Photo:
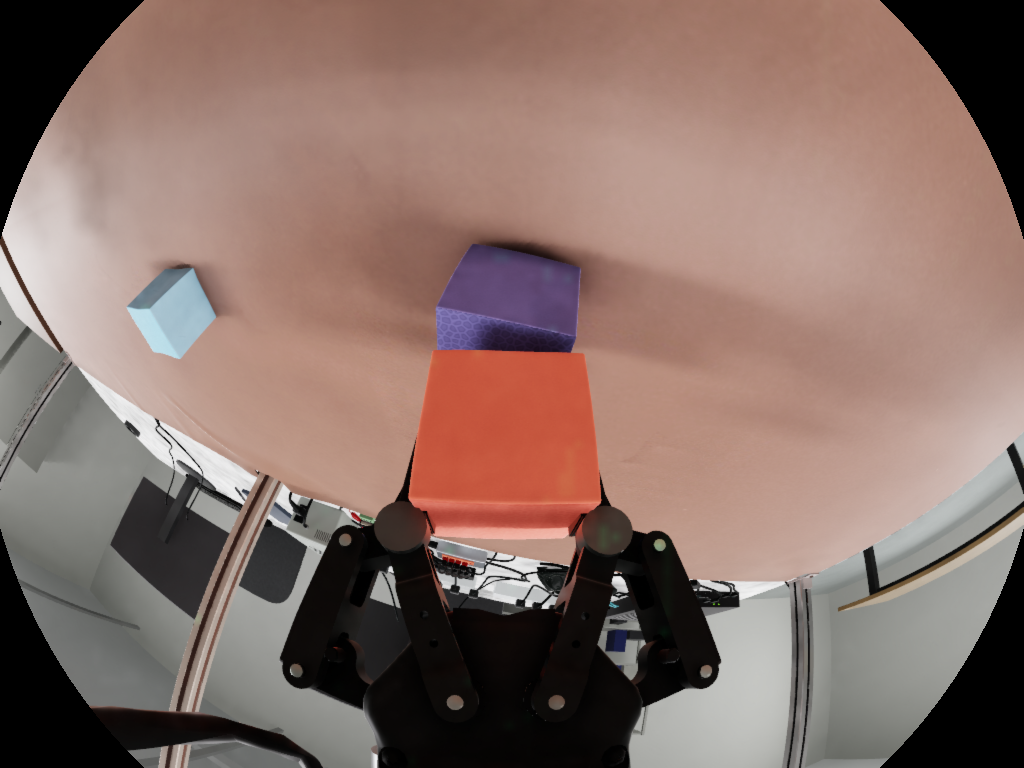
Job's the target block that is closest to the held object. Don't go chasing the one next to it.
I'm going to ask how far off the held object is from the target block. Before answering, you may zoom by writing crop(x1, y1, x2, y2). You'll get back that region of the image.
crop(330, 280, 650, 600)
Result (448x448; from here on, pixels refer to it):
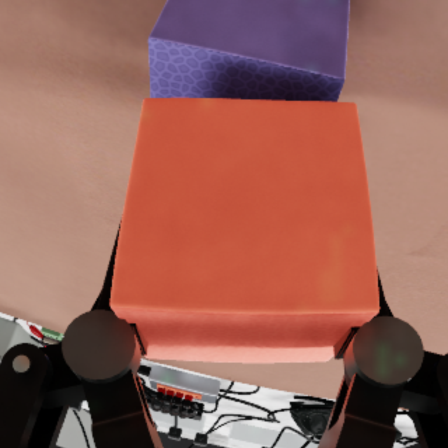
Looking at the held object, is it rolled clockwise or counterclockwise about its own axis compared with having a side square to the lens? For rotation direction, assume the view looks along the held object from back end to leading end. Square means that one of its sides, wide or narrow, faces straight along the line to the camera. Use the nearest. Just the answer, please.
clockwise
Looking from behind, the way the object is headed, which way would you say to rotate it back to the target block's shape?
Clockwise.
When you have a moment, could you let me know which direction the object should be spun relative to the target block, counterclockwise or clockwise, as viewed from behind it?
Clockwise
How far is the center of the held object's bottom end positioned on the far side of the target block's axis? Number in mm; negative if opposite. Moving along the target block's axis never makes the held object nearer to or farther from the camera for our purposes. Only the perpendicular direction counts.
2.2
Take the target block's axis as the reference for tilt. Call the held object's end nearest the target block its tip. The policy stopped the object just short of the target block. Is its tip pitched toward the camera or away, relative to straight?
Its tip is pitched toward the camera.
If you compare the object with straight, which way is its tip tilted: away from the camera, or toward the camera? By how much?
Toward the camera, 5 degrees
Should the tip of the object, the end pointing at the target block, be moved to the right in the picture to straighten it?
Yes
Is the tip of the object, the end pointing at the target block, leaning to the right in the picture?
No
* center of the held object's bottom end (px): (244, 157)
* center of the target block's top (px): (234, 126)
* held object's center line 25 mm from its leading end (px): (243, 227)
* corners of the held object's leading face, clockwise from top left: (140, 93), (357, 102), (320, 204), (159, 198)
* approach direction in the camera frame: [0.19, -0.73, 0.66]
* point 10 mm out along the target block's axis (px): (228, 149)
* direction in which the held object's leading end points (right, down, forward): [0.00, -0.82, 0.57]
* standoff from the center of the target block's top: 9.7 mm
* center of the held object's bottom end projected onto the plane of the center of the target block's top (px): (250, 135)
